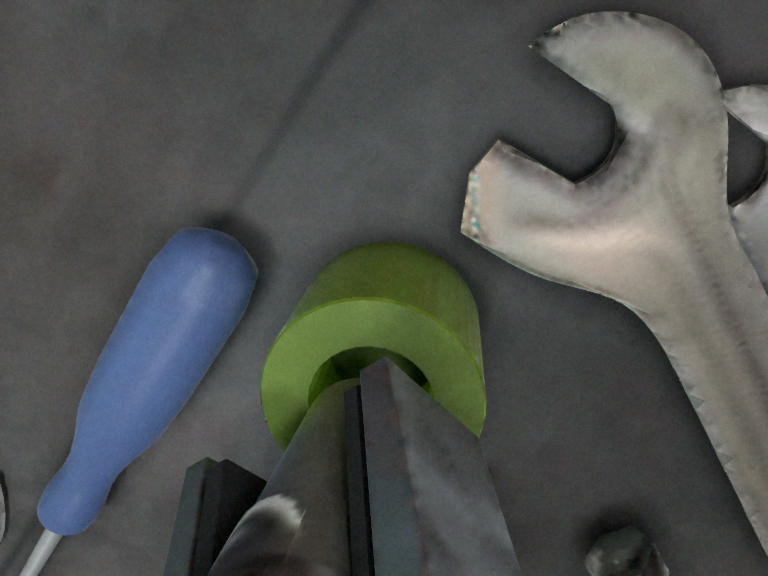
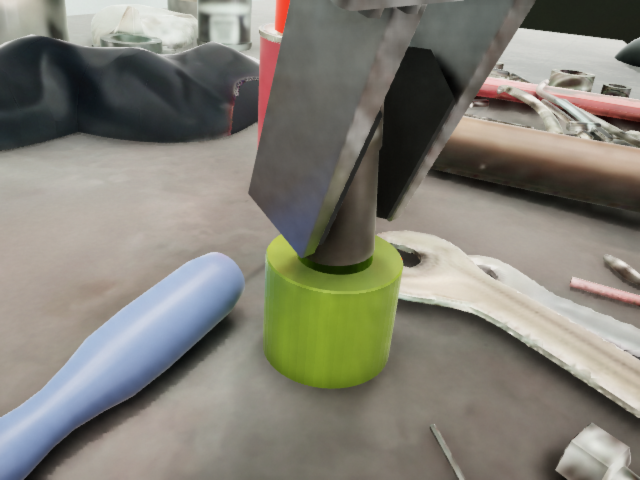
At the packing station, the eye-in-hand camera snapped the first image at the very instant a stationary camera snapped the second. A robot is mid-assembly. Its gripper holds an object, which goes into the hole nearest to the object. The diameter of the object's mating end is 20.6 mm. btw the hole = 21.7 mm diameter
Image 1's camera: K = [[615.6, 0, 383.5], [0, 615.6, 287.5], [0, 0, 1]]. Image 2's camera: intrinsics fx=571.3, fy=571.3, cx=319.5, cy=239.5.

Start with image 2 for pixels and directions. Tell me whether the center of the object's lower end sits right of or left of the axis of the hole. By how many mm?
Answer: 0 mm
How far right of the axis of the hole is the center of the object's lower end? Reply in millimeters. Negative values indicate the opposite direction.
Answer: 0
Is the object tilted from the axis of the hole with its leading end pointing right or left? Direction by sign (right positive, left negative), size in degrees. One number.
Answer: 4
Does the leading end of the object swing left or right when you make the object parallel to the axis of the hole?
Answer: left
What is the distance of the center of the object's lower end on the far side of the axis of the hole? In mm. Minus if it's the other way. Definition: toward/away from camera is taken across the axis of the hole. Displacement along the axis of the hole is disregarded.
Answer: -3
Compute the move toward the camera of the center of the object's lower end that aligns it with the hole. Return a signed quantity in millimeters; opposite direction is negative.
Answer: -3
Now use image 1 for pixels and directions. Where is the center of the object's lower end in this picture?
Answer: (366,433)
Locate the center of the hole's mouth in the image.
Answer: (370,404)
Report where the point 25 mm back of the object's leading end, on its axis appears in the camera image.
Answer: (326,540)
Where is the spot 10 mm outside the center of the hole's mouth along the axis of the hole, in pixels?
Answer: (362,438)
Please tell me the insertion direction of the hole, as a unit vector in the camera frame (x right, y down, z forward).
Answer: [0.11, -0.35, 0.93]
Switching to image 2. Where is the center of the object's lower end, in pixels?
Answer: (337,247)
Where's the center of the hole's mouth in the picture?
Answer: (334,254)
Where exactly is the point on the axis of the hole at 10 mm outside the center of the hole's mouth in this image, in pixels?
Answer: (338,222)
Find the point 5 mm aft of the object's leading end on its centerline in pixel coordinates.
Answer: (337,231)
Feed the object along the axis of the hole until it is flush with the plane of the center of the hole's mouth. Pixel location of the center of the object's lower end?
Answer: (335,260)
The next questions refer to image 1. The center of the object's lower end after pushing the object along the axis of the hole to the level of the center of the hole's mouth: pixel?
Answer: (369,420)
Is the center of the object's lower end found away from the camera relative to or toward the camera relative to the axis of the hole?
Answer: away
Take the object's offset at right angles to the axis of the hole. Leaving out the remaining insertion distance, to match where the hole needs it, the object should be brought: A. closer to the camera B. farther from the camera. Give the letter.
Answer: A
